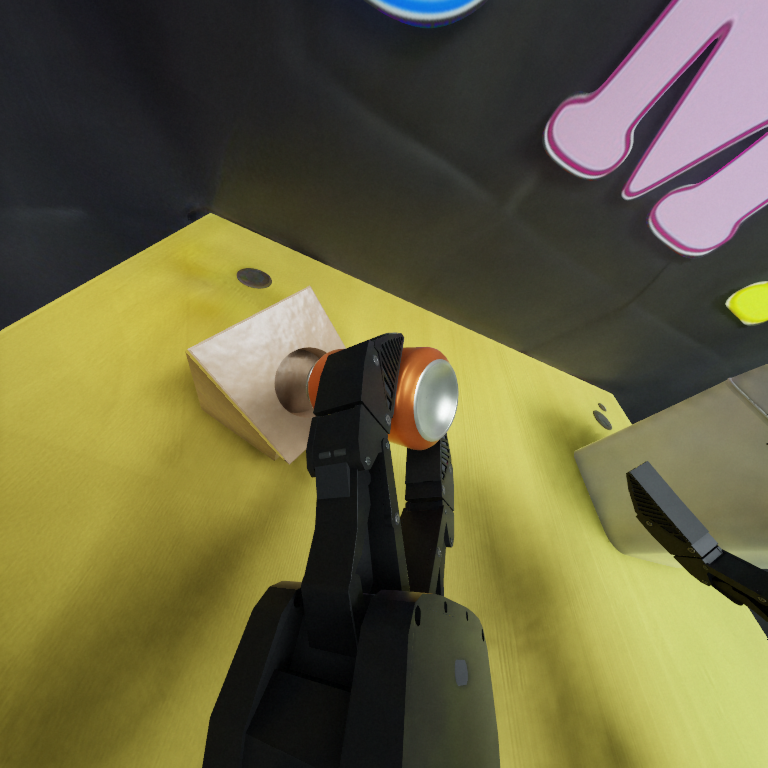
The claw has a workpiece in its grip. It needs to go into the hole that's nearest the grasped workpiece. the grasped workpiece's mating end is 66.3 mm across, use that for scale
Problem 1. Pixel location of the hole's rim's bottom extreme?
x=306, y=417
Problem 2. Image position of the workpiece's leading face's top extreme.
x=335, y=356
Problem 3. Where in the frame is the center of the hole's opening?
x=311, y=382
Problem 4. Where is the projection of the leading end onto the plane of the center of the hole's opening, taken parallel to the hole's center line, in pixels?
x=318, y=383
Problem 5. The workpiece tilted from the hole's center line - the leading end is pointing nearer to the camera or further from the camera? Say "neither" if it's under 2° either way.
nearer
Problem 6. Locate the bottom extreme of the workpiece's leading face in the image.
x=327, y=413
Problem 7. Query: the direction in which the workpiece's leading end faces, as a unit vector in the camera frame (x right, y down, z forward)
[-0.72, -0.08, 0.68]
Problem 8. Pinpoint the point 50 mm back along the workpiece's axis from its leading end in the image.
x=368, y=390
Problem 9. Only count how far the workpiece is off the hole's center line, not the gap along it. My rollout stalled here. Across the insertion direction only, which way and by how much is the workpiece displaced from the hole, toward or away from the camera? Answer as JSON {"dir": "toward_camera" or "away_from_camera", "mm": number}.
{"dir": "away_from_camera", "mm": 8.1}
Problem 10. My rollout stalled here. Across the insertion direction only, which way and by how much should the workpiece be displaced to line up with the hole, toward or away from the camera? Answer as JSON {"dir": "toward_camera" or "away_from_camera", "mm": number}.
{"dir": "toward_camera", "mm": 8.1}
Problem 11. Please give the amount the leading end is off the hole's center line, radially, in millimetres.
8.1 mm
